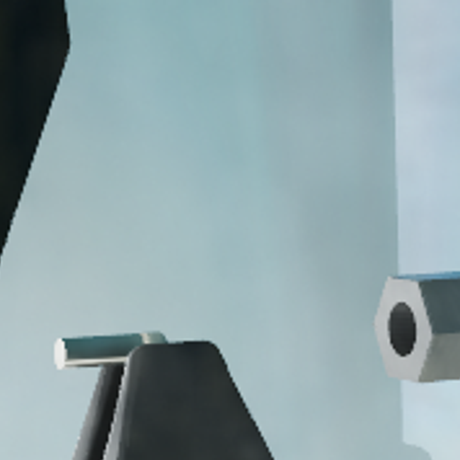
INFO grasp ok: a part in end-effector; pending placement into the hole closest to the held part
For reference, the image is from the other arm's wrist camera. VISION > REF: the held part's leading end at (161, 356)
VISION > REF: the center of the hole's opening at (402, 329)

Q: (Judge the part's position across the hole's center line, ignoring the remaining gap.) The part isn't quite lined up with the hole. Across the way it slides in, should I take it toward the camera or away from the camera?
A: toward
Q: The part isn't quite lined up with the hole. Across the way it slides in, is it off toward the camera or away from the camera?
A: away
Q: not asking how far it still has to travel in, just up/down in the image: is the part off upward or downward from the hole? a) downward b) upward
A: a
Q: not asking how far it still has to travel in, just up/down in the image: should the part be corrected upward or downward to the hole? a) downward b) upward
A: b
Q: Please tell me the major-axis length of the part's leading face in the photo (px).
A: 51 px
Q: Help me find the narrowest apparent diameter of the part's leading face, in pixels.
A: 20 px
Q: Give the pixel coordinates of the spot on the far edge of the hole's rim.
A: (388, 330)
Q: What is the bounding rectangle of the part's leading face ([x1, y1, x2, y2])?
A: [151, 331, 171, 382]
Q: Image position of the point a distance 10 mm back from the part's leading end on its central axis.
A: (91, 361)
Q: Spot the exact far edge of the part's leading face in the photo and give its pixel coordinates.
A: (151, 357)
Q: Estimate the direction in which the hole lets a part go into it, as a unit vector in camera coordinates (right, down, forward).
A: [0.82, 0.06, 0.58]
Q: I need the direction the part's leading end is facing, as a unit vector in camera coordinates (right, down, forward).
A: [0.83, 0.07, 0.55]
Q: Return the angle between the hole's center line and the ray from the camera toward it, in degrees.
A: 58.8 degrees
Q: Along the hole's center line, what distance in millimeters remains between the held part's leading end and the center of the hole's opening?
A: 32.5 mm
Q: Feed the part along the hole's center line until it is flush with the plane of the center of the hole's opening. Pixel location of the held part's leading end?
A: (368, 338)
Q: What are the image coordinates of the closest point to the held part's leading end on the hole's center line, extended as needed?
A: (191, 347)
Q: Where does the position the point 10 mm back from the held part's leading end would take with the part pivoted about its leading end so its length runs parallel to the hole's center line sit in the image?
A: (91, 362)
